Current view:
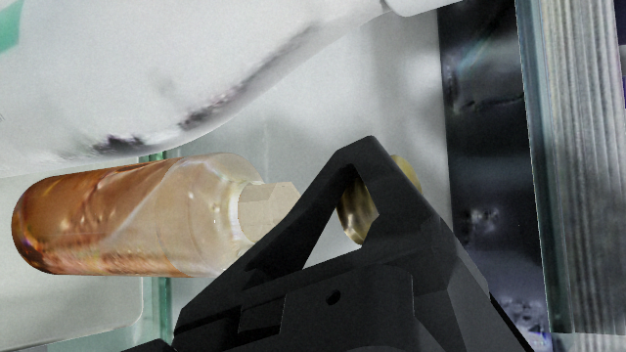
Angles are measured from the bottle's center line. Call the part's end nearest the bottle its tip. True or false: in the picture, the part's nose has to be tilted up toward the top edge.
True
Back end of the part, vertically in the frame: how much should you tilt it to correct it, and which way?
7°, down
